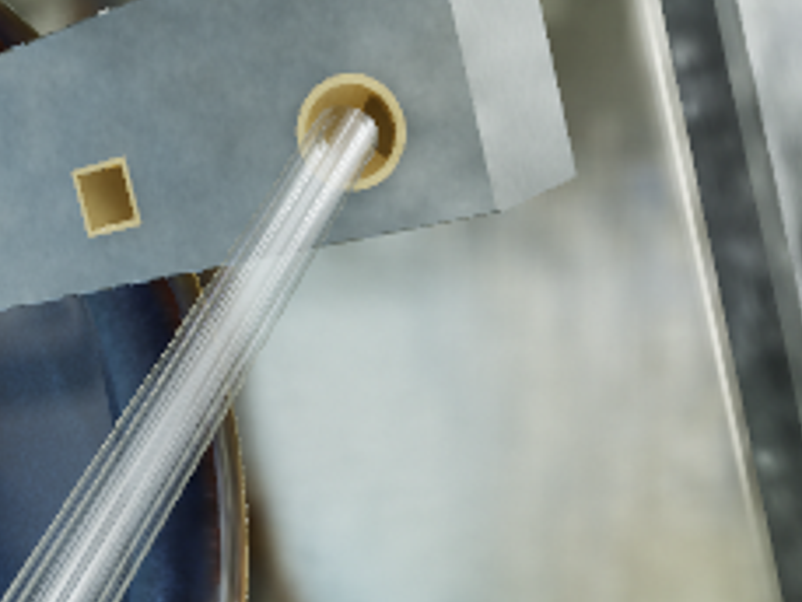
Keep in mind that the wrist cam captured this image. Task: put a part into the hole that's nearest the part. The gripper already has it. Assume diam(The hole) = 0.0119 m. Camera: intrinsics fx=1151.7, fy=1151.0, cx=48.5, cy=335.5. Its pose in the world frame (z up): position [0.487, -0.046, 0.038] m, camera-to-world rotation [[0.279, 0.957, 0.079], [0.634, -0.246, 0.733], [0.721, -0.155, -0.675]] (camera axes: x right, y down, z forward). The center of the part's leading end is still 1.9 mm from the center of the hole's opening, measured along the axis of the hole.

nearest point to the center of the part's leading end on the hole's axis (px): [342, 134]
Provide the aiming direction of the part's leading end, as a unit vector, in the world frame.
[-0.40, 0.92, 0.00]
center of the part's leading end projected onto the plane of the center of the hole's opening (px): [352, 132]
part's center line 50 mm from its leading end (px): [183, 400]
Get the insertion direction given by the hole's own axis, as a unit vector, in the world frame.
[0.00, 1.00, 0.00]
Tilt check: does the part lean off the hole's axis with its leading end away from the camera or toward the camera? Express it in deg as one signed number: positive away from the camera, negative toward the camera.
1
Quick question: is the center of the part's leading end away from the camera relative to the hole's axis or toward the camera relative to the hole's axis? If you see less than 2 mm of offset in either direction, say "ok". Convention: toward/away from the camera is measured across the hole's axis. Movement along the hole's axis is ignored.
ok
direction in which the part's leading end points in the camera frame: [0.47, -0.61, 0.64]
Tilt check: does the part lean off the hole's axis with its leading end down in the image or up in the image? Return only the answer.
up
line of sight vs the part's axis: 34°
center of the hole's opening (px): [349, 132]
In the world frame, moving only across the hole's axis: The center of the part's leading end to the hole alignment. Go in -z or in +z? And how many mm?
0 mm
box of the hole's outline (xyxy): [305, 83, 395, 181]
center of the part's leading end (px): [345, 134]
